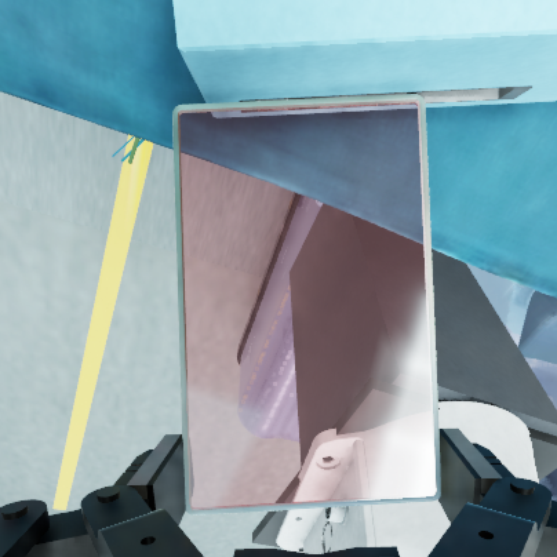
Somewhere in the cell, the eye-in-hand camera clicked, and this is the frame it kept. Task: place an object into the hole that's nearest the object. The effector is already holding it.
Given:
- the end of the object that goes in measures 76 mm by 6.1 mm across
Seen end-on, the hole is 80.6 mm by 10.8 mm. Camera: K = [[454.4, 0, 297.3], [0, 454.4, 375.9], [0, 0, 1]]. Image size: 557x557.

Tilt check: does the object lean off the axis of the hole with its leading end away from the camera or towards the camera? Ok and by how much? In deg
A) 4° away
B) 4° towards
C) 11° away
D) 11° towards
C
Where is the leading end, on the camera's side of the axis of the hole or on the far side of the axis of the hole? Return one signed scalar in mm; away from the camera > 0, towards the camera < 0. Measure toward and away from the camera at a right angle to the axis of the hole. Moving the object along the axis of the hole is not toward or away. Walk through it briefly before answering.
Leading end at (296, 102), hole at (382, 99)
Gap along the axis ≈ 2.0 mm
Pushed straight in, it lands at (296, 94)
Its miss has a component of 13.1 px towards the camera
Scale that way ≈ 1.08 px/mm
Offset = 13.1 / 1.08 = 12.1 mm
Final answer: -12.1
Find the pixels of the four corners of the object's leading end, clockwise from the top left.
(172, 102), (422, 90), (417, 101), (178, 113)
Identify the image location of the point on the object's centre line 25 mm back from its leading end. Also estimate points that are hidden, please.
(300, 186)
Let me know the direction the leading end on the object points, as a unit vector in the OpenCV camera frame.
[-0.04, -1.00, -0.06]
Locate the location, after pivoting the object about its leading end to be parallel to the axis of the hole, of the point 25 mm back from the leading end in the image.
(301, 190)
